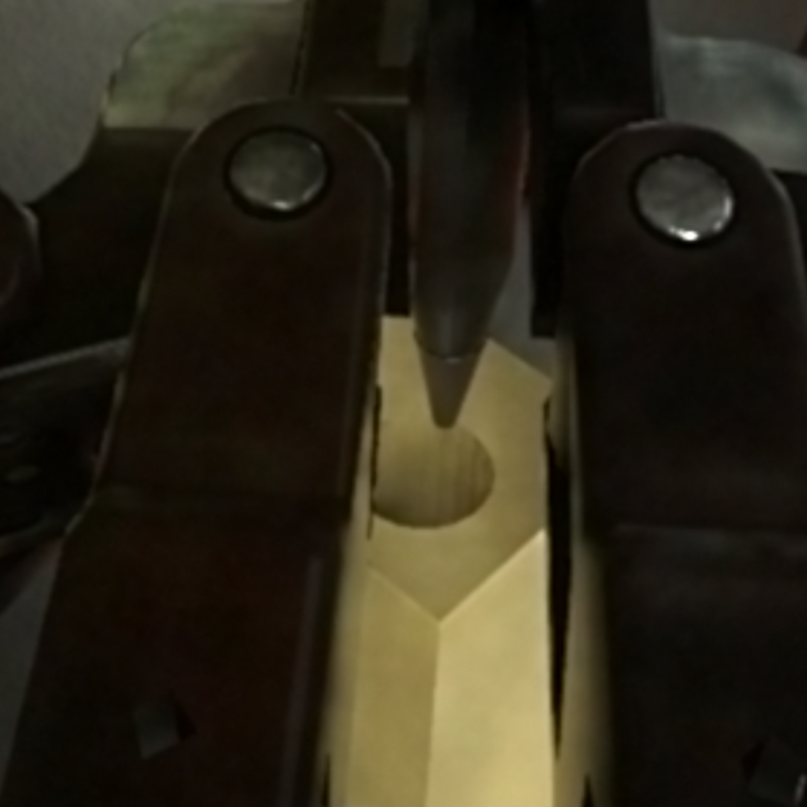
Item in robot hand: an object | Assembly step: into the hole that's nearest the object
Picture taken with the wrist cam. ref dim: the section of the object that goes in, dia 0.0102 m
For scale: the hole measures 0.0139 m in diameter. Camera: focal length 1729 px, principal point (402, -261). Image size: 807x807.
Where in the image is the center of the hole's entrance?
(420, 469)

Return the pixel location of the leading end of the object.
(444, 420)

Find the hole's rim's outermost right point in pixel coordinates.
(494, 476)

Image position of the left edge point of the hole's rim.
(346, 462)

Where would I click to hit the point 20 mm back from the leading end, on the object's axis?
(457, 240)

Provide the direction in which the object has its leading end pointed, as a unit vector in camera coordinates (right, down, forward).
[-0.05, 0.92, 0.39]

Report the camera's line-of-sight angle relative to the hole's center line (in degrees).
45

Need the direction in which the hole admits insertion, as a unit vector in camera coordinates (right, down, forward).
[-0.05, 0.92, 0.38]

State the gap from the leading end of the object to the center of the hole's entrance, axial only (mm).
9.2

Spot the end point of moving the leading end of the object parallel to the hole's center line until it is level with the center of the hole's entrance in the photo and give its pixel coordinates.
(438, 497)

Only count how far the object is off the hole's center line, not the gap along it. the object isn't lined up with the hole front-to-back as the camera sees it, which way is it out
forward, toward the camera

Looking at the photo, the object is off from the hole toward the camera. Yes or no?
Yes

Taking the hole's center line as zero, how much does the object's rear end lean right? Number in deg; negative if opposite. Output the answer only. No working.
0

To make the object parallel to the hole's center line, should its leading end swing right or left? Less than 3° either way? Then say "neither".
neither
